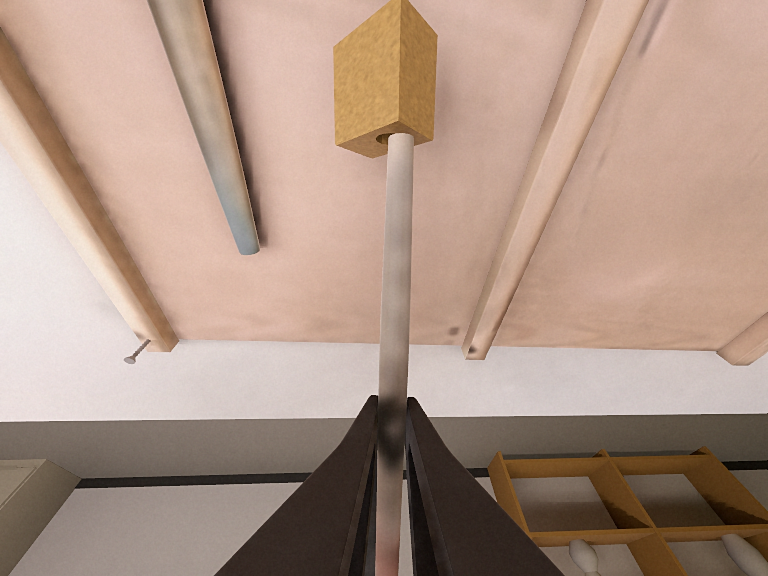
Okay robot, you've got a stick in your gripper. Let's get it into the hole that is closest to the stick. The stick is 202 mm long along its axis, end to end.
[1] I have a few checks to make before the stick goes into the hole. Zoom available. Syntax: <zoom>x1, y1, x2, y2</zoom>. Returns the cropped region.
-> <zoom>330, 80, 490, 240</zoom>
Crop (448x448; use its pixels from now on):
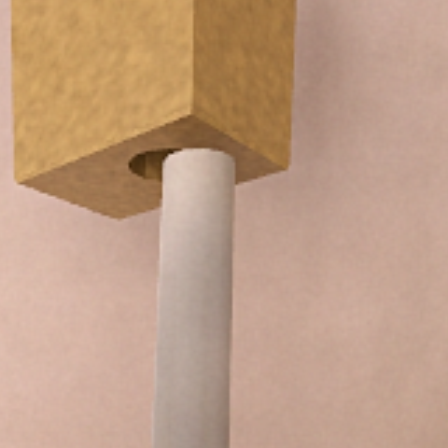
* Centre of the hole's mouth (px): [167, 165]
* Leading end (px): [199, 163]
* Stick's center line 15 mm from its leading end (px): [194, 304]
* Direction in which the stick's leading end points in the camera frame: [0.02, -0.98, -0.18]
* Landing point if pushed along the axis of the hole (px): [200, 134]
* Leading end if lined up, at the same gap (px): [167, 191]
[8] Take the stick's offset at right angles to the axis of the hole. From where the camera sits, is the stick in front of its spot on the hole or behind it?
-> in front
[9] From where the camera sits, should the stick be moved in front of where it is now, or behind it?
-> behind
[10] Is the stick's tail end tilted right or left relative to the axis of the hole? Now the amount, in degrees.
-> 1 degree left
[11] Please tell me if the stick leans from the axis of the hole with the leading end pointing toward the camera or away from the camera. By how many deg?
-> 1 degree toward
